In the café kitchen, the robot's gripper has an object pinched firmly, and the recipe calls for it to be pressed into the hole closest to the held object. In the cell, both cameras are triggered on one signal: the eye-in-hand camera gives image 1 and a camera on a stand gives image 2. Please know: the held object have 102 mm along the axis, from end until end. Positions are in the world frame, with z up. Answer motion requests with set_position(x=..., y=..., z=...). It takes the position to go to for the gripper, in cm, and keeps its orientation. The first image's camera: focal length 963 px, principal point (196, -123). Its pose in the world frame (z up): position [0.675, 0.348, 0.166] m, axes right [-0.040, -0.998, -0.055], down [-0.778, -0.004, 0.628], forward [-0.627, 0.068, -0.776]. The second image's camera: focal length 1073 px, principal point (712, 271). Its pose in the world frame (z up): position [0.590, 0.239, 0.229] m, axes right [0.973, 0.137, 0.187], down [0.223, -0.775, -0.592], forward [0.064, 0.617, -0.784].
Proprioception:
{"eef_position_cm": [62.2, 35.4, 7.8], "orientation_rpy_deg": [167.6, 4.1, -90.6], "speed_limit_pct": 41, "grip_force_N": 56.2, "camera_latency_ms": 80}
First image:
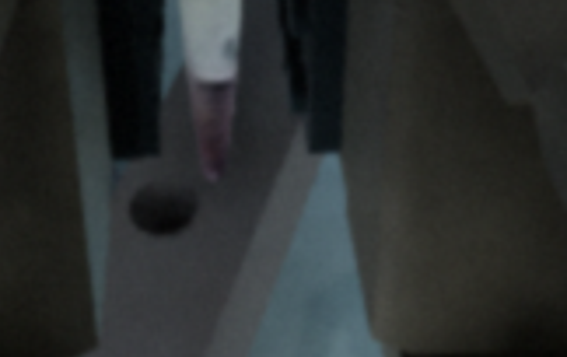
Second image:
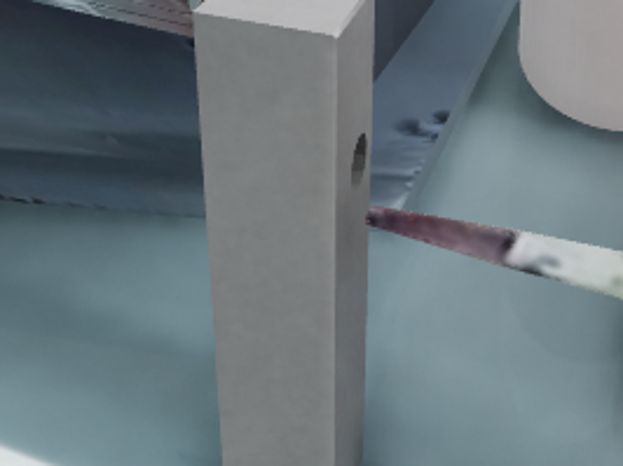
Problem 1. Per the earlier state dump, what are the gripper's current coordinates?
[62.2, 35.4, 7.8]

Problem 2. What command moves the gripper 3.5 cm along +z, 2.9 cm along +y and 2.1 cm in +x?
set_position(x=64.3, y=38.3, z=11.3)
